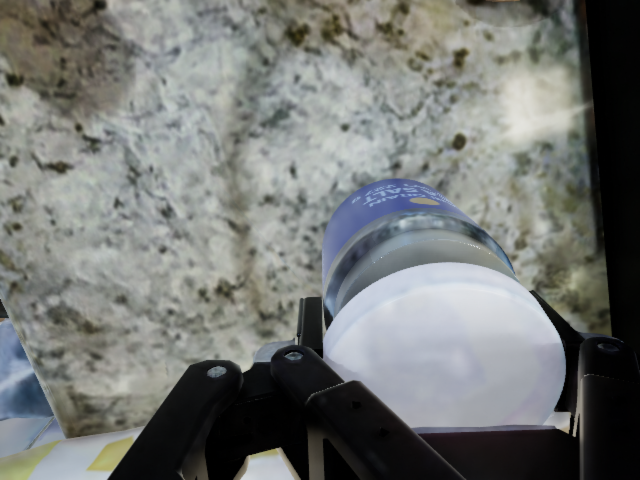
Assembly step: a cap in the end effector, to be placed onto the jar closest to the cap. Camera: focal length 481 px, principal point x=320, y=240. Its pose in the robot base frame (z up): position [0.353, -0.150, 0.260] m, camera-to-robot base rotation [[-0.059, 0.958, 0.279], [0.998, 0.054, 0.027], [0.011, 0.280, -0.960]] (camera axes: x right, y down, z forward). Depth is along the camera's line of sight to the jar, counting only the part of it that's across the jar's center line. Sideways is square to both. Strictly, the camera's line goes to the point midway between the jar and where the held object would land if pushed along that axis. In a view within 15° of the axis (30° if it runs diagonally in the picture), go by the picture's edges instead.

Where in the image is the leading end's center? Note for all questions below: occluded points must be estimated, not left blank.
x=433, y=363
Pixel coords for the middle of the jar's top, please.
x=431, y=332
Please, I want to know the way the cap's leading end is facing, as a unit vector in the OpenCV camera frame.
[-0.01, -0.43, 0.91]
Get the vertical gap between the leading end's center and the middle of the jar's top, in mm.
8
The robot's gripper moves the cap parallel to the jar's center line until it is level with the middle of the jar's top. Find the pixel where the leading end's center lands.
x=426, y=349
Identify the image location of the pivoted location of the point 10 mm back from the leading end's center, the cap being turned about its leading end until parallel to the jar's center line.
x=441, y=383
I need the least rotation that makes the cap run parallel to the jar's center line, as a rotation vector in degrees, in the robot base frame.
[0, -9, 0]
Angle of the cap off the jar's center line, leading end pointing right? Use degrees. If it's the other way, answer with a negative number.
4
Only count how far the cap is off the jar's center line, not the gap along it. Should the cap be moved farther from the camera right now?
No
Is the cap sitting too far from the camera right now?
Yes
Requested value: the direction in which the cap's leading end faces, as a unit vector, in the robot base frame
[-0.16, 0.00, -0.99]
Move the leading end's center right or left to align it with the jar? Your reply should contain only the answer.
Right
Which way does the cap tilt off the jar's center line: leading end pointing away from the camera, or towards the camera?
Towards
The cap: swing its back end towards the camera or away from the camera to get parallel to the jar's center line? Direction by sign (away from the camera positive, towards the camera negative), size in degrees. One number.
-8
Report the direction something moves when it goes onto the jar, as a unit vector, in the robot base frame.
[0.00, 0.00, -1.00]
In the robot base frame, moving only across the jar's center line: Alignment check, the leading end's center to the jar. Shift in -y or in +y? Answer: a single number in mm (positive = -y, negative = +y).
-1
